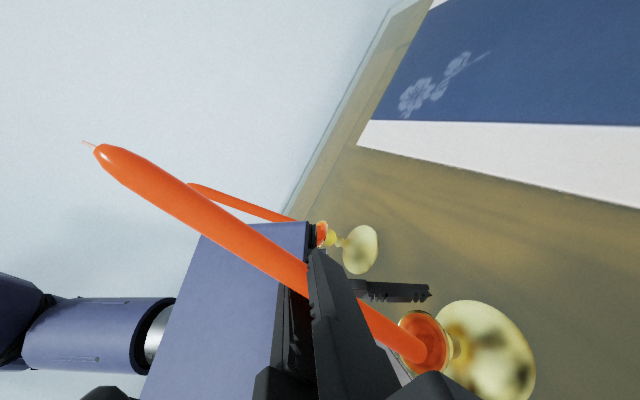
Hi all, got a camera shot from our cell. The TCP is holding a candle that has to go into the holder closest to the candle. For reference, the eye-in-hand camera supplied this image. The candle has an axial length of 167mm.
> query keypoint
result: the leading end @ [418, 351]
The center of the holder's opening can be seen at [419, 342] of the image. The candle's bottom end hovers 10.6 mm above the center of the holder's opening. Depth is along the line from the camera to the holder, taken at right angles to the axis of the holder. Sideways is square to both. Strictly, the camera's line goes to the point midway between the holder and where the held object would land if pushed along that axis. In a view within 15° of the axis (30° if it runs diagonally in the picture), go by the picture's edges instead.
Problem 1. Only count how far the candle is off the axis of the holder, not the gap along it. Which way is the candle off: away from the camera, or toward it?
toward

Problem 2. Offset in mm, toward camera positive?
5.6 mm

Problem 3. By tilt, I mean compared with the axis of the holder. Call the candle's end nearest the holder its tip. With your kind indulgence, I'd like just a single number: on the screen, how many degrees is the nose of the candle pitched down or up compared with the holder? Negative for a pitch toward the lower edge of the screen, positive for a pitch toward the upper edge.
-15.0°

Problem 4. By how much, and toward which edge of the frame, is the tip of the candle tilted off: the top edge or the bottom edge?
15.0° toward the bottom edge
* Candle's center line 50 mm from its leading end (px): [358, 313]
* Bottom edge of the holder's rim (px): [423, 374]
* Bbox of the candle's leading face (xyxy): [408, 340, 428, 364]
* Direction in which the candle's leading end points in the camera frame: [0.71, 0.60, 0.36]
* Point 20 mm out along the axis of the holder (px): [397, 339]
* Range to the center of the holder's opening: 17.0 cm
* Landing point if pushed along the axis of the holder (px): [429, 352]
